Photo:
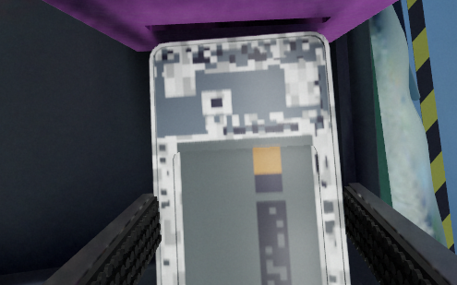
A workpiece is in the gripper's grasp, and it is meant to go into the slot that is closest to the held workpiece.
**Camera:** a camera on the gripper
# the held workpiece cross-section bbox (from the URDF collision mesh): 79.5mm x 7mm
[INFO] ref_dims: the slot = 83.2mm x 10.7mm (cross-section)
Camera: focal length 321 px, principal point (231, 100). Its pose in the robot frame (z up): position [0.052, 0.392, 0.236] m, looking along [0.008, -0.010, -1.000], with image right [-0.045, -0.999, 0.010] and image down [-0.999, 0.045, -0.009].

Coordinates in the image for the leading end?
(236, 38)
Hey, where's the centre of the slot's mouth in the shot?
(237, 24)
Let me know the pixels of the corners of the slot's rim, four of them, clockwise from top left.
(143, 25), (331, 16), (324, 22), (150, 30)
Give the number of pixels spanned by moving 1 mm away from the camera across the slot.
0.5
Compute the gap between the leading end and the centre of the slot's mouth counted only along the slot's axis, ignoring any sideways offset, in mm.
7.2
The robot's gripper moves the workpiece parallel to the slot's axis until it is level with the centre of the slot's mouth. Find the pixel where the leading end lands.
(236, 22)
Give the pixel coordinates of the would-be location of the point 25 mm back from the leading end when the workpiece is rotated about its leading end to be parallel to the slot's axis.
(239, 93)
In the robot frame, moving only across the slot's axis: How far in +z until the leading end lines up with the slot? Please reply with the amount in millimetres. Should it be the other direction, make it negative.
-3.3
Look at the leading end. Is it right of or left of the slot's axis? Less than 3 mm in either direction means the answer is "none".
none
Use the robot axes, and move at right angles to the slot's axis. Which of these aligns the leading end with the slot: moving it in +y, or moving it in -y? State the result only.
-y
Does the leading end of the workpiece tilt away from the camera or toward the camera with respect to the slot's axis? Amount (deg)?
5° away
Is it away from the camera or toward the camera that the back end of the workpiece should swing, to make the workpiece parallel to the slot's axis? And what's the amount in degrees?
5° away
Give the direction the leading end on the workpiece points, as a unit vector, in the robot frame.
[1.00, 0.01, -0.09]
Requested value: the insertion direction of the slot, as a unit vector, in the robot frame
[1.00, 0.00, 0.00]
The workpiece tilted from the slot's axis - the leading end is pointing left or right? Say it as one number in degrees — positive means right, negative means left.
-1
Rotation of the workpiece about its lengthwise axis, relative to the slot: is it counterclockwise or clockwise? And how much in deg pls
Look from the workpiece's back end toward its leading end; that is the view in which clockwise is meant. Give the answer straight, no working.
4° counterclockwise
